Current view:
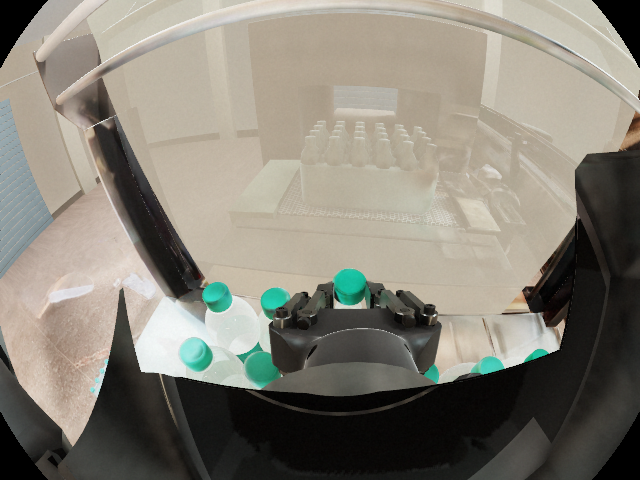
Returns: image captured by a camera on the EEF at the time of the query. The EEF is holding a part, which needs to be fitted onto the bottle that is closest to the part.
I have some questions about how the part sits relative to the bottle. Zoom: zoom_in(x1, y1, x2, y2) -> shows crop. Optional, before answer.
zoom_in(300, 230, 400, 330)
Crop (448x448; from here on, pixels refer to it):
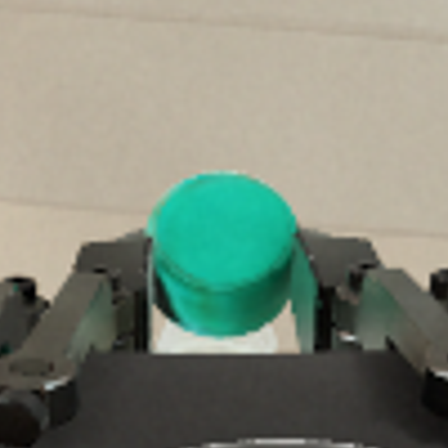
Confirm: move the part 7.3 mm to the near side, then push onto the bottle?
Not yet. Tilt the part's rear end 5.4° to the far side, pivoting on its leading end. Then make that move, and guide it straight on.
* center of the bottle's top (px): (217, 340)
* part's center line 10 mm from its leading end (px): (221, 249)
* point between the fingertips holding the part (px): (218, 238)
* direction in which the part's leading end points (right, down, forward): [0.06, 0.71, 0.70]
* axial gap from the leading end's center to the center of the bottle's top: 12.9 mm
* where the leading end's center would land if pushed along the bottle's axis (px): (217, 313)
